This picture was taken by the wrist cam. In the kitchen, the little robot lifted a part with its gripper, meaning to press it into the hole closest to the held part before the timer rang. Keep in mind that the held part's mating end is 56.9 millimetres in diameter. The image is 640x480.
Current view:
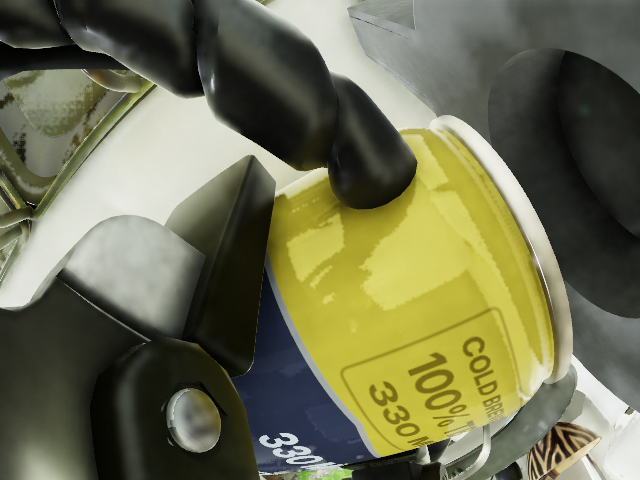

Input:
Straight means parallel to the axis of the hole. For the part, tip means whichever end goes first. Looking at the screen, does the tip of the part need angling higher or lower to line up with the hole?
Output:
Higher

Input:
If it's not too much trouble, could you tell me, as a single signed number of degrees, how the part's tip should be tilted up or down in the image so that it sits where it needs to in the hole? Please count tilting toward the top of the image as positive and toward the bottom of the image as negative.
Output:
+6°

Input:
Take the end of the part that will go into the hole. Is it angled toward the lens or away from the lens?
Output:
Toward the lens

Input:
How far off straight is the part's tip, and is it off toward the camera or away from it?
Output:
8°, toward the camera

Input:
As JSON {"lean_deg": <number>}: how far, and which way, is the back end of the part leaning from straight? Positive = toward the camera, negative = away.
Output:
{"lean_deg": -8}

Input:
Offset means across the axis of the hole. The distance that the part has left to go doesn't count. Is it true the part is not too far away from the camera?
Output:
No
